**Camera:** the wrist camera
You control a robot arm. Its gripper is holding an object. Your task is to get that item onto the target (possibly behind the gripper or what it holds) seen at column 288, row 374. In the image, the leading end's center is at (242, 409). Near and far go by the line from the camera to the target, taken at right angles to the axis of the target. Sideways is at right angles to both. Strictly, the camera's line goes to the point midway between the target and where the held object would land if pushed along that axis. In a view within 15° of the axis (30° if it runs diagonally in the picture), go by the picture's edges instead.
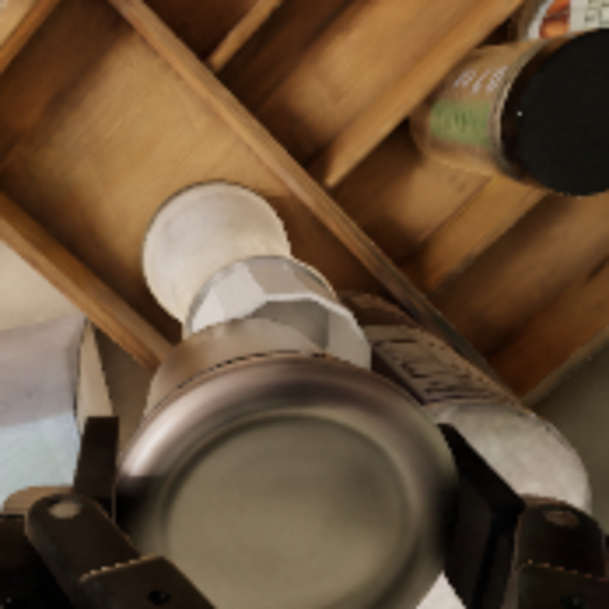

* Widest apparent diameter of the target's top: 169 px
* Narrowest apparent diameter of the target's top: 152 px
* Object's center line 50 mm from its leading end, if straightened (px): (281, 503)
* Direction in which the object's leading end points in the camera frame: [0.00, -0.35, 0.94]
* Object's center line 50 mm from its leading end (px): (276, 503)
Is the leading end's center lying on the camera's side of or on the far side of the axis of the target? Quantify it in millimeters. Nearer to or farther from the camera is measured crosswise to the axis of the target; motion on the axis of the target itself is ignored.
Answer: Far side, 1.3 mm
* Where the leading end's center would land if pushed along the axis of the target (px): (240, 403)
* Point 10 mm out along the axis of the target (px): (297, 387)
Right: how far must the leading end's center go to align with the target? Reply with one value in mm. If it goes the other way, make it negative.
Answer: 14.4
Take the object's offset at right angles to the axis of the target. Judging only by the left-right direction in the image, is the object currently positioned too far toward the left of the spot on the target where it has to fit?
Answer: Yes
